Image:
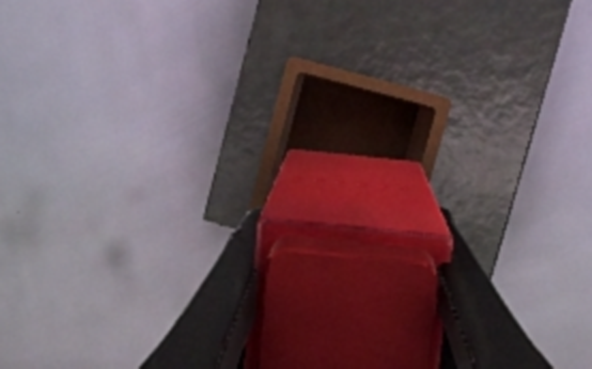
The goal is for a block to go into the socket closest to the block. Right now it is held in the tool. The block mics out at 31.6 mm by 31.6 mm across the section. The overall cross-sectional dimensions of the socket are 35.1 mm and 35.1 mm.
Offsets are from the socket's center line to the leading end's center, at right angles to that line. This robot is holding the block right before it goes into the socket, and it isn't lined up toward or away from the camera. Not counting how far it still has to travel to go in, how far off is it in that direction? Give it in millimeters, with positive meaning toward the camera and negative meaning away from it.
-13.2 mm
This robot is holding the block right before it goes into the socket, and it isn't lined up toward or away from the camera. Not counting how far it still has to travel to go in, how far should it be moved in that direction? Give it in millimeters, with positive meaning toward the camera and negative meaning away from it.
+13.2 mm
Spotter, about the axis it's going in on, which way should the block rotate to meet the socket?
Clockwise
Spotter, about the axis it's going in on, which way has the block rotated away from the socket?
Counterclockwise
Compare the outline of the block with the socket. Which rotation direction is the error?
Counterclockwise
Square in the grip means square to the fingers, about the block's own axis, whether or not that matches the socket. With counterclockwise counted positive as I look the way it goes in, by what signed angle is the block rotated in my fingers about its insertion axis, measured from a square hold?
-6°
